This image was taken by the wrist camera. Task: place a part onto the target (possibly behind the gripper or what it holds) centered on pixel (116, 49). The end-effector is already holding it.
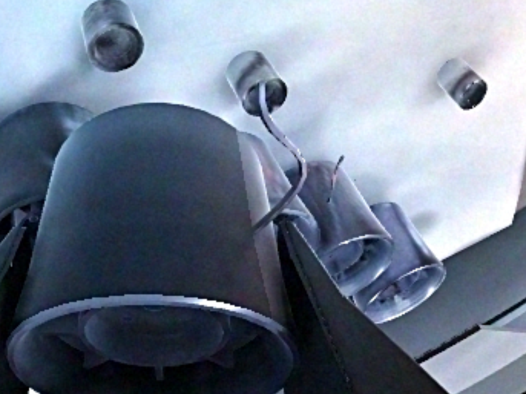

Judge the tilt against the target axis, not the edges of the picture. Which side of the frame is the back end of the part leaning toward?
Left

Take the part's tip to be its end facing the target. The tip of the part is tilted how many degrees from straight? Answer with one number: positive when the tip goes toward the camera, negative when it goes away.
-3°

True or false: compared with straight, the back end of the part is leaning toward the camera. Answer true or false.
true

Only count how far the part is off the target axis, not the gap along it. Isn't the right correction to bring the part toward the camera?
Yes

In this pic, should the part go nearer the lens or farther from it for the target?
Nearer
